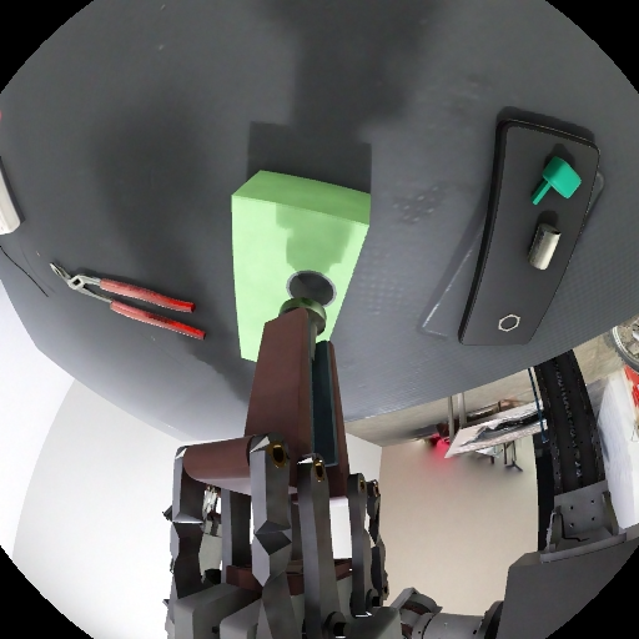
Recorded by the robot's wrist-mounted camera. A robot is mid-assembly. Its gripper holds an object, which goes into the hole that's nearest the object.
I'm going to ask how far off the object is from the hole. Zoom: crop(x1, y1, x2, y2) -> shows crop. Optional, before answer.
crop(240, 230, 370, 360)
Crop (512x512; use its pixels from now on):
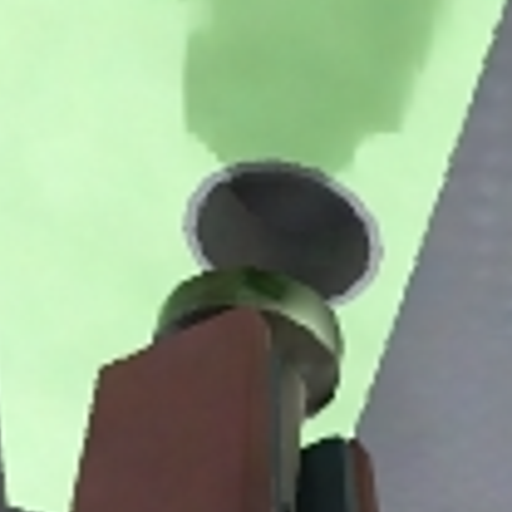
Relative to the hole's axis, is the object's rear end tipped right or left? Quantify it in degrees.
5 degrees right
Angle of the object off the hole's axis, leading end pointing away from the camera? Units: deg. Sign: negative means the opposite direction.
2
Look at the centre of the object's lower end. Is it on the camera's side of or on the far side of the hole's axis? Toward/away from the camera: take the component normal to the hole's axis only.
camera's side
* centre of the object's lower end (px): x=249, y=334
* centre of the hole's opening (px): x=281, y=241
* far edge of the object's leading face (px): x=233, y=392
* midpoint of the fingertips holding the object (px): x=239, y=435
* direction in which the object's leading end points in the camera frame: [0.08, -0.74, 0.67]
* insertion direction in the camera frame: [0.17, -0.74, 0.65]
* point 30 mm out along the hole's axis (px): x=235, y=399
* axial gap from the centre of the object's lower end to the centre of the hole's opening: 22.9 mm
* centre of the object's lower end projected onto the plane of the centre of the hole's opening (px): x=284, y=217
